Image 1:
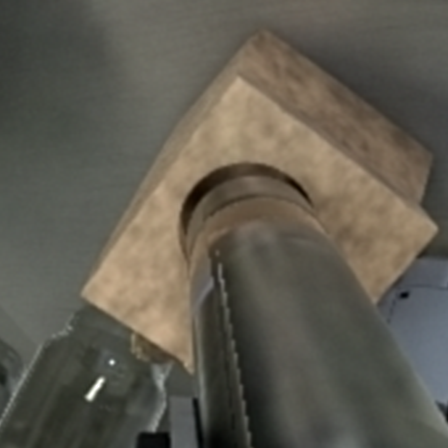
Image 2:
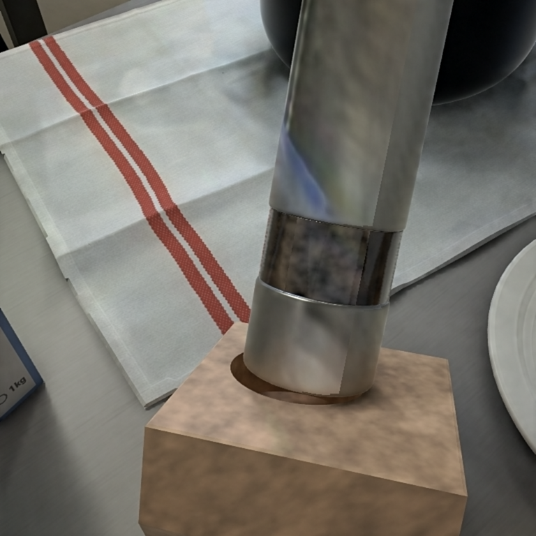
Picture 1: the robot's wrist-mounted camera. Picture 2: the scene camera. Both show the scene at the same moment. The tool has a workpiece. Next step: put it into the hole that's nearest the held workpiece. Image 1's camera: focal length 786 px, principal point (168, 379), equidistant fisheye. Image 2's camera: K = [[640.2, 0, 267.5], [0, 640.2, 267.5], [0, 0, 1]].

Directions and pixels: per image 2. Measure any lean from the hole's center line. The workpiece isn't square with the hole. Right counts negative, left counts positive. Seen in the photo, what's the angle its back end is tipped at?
-3°
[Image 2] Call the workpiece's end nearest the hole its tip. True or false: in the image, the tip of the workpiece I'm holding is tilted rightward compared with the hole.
False
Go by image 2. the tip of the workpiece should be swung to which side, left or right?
right
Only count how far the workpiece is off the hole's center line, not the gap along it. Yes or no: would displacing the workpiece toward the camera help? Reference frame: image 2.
No
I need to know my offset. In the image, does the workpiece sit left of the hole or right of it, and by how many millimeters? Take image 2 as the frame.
Right of it, 3.5 mm
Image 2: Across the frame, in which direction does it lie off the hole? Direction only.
right
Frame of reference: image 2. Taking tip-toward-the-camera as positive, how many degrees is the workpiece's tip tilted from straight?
4 degrees
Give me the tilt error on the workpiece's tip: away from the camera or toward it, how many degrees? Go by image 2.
Toward the camera, 4°
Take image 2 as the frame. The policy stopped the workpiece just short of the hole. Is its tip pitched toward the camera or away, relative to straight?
Its tip is pitched toward the camera.
